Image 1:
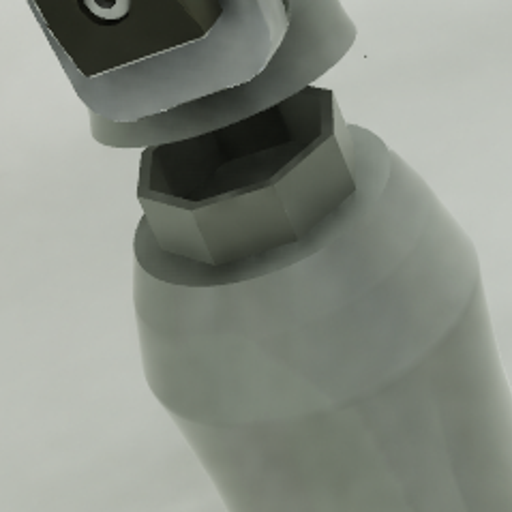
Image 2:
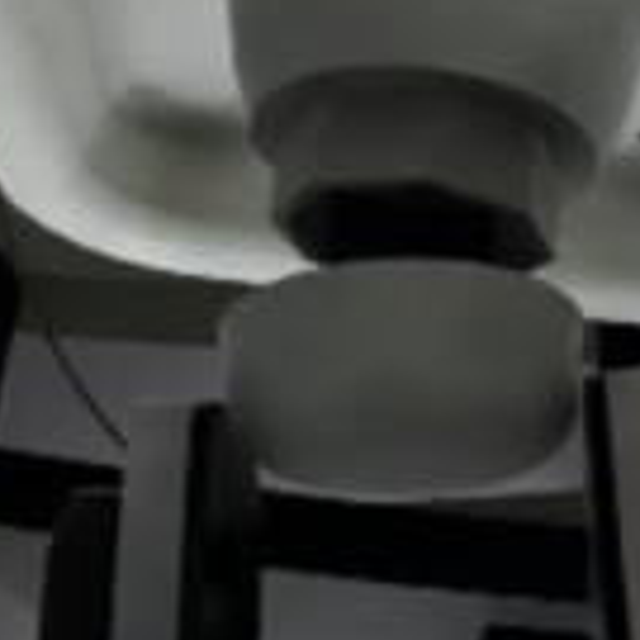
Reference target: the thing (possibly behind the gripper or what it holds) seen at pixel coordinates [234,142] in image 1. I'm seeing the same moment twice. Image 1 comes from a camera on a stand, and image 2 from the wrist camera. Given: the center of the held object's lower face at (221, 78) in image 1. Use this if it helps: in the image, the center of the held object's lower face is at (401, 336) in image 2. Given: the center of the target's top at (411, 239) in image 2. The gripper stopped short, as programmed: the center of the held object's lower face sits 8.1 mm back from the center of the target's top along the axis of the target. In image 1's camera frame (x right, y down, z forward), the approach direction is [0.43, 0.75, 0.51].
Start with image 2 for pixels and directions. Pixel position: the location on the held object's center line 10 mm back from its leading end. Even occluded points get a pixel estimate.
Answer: (404, 452)
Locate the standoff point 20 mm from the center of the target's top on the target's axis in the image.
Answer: (380, 472)
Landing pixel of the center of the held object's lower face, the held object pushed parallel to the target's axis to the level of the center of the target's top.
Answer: (413, 246)
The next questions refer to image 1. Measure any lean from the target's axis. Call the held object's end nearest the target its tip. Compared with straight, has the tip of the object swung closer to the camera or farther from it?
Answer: closer
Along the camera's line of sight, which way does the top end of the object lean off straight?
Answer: Away from the camera
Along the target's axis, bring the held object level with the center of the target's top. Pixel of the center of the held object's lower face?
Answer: (247, 140)
